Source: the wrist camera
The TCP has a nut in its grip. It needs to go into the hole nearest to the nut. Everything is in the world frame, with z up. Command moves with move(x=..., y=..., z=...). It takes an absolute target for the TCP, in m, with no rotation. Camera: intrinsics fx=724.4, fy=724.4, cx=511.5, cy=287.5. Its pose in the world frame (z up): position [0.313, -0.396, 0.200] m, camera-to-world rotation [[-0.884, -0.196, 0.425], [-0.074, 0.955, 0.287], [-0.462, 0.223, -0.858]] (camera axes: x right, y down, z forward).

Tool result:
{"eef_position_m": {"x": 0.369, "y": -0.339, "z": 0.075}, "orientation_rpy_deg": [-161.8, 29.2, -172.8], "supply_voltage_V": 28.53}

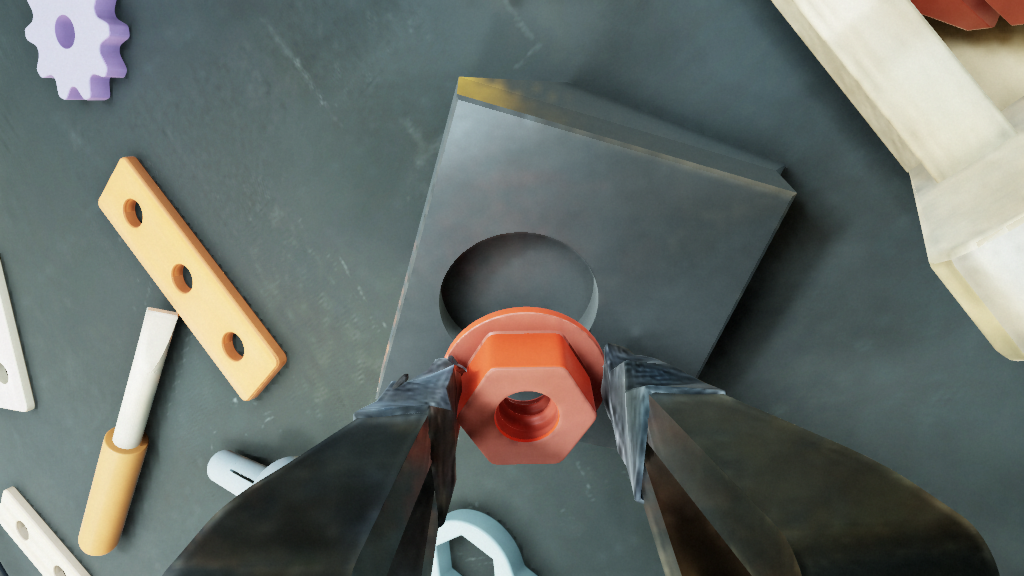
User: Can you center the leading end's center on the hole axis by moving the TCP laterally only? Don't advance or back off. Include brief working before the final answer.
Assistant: Now at {"x": 0.369, "y": -0.339, "z": 0.075}
Move by {"x": 0.000, "y": -0.002, "z": 0.001}
x: 0.369 + 0.000 = 0.369
y: -0.339 - 0.002 = -0.341
z: 0.075 + 0.001 = 0.076
Final answer: move(x=0.369, y=-0.341, z=0.076)
